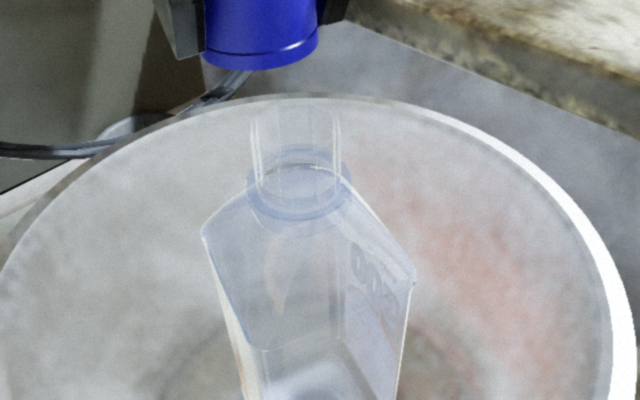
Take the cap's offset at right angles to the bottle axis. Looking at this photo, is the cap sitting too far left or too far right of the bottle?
It's sitting too far left.
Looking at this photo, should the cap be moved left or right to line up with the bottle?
It should be moved right.
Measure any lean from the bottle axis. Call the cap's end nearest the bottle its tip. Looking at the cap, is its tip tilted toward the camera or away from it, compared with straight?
toward
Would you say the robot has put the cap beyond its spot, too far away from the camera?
Yes
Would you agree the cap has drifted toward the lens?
No
